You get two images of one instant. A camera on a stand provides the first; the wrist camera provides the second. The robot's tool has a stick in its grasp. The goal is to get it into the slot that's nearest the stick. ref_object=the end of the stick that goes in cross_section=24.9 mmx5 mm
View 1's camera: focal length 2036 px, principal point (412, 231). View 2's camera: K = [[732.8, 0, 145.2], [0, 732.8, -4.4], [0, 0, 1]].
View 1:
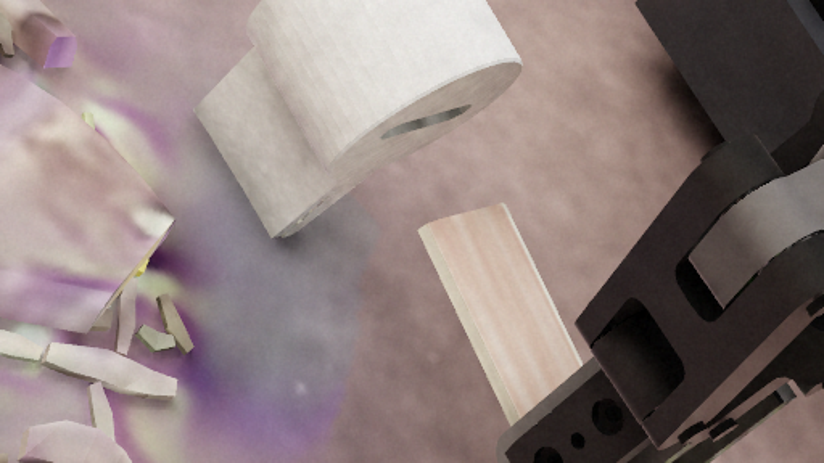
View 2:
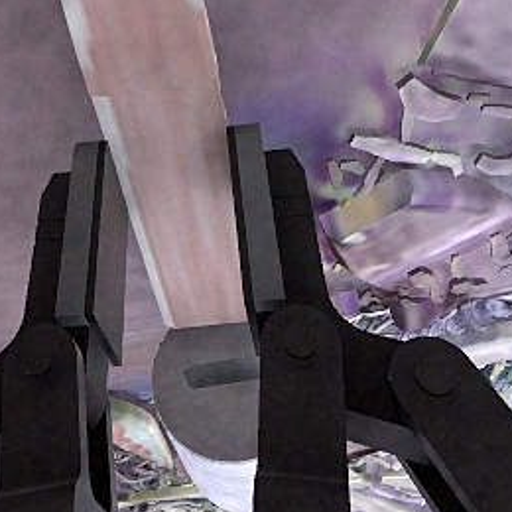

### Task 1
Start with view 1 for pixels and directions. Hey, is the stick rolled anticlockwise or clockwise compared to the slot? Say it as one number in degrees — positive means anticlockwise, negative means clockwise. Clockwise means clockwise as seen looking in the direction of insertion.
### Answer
-2
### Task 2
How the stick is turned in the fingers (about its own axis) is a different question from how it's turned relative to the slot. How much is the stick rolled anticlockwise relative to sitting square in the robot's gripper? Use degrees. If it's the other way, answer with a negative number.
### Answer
1
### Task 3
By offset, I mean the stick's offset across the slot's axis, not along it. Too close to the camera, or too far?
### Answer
Too far.
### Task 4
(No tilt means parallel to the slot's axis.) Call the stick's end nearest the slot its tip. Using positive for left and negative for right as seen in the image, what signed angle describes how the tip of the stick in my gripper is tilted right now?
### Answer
-5°
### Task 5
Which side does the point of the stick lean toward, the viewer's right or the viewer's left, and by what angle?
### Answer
The viewer's right, 5°
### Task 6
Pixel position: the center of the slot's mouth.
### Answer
(426, 121)
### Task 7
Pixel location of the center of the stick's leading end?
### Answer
(462, 216)
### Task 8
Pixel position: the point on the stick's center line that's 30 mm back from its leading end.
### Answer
(530, 358)
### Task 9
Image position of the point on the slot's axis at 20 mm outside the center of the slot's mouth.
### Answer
(478, 211)
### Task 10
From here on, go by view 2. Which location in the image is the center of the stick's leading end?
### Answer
(214, 315)
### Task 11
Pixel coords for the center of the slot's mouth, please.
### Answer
(232, 370)
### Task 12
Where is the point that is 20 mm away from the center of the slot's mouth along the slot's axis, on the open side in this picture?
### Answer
(216, 329)
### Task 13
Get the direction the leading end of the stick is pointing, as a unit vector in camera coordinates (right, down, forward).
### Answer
[0.20, 0.83, 0.52]
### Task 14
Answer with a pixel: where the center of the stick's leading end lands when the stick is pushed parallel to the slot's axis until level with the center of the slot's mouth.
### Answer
(228, 354)
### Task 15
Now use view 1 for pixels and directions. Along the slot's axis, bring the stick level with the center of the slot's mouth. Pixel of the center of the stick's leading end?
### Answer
(413, 132)
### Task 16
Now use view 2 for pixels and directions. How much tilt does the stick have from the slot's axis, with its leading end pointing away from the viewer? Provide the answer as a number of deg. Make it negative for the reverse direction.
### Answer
-3
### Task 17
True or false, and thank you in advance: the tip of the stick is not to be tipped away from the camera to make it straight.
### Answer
False
